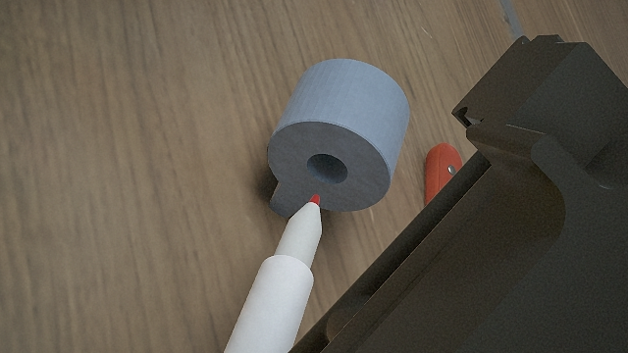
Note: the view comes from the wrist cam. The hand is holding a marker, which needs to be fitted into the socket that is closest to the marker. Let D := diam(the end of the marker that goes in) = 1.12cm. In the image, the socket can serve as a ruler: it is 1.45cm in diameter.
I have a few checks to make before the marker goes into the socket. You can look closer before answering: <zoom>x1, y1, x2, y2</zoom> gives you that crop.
<zoom>240, 110, 440, 310</zoom>
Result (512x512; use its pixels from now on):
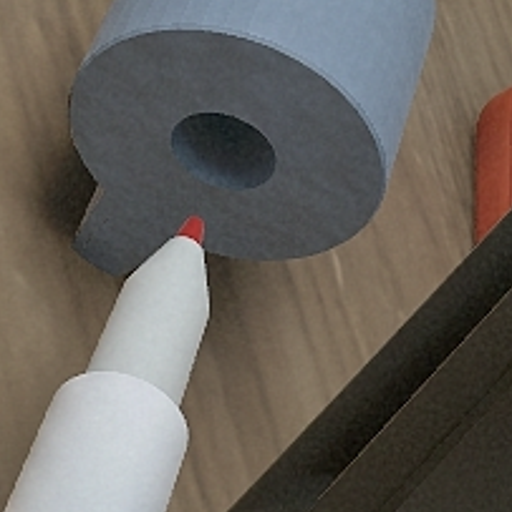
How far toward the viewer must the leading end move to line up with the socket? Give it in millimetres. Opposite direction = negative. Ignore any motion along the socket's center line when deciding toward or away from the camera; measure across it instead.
0.3
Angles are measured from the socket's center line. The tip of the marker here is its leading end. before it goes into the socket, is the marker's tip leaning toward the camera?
no
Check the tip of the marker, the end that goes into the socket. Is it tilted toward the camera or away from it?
Away from it
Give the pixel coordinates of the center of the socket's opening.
(223, 152)
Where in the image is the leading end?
(196, 219)
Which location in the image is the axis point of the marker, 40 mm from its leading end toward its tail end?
(115, 433)
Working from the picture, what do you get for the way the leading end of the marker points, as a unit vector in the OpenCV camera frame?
[0.23, -0.57, 0.79]
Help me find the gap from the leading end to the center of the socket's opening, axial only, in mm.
12.2 mm
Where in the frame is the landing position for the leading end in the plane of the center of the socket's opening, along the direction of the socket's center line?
(222, 153)
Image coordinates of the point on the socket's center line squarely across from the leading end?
(197, 218)
